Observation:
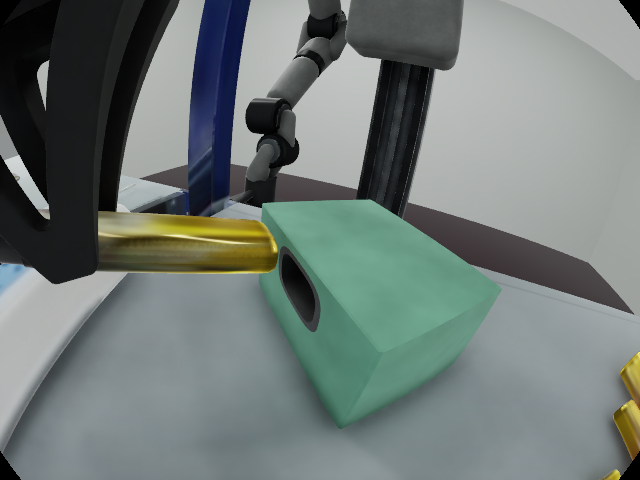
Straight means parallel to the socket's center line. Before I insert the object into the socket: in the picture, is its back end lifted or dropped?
Lifted

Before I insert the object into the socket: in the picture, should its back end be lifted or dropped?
Dropped

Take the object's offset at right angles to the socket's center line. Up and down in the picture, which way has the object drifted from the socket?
Up

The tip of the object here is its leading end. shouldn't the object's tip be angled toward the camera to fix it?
yes

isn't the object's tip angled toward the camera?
no
